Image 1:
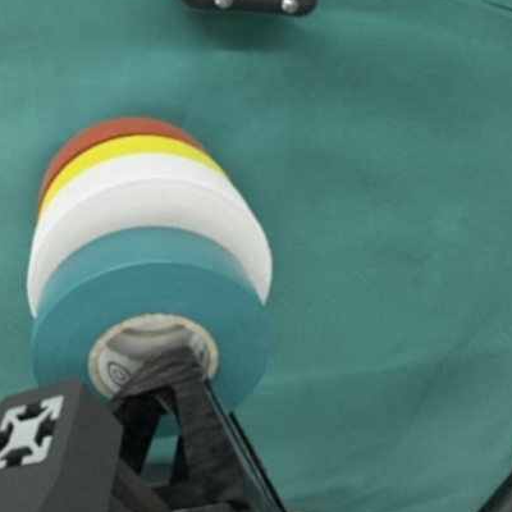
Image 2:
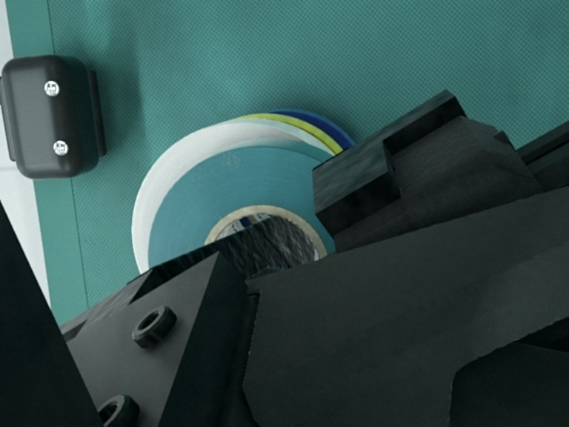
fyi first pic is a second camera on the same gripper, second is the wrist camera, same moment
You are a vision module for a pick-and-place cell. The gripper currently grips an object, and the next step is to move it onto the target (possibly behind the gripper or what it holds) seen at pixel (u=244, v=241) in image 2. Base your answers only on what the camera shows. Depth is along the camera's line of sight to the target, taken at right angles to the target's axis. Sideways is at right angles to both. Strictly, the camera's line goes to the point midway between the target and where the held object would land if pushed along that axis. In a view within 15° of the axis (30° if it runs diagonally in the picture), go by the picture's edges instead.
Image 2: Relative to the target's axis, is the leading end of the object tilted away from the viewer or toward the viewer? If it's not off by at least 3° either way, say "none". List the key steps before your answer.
Leading end at (273, 247)
10 mm back along its center line: (269, 257)
If it were straight, that would be at (269, 257)
The difference has a component of 0.9 px away from the viewer
At about 3.14 px/mm, that's 0.9 / 3.14 = 0.3 mm
Its rear end leans asin(0.3 / 10) = 2° that way, so its leading end points toward the viewer
So: none
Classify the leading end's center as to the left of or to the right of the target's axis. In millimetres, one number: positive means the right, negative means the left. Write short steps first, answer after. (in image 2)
Leading end at (273, 247), target at (244, 241)
Gap along the axis ≈ 3.3 mm
Pushed straight on, it lands at (275, 245)
Its miss has a component of 28.3 px to the right
Scale that way ≈ 3.08 px/mm
Offset = 28.3 / 3.08 = 9.2 mm
So: 9.2
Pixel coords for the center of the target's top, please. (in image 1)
(152, 292)
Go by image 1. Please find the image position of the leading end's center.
(148, 324)
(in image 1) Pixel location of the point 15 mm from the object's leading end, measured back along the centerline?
(152, 356)
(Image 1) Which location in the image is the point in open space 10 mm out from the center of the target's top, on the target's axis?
(156, 312)
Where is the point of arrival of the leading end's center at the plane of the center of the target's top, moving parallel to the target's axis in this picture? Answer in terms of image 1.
(146, 317)
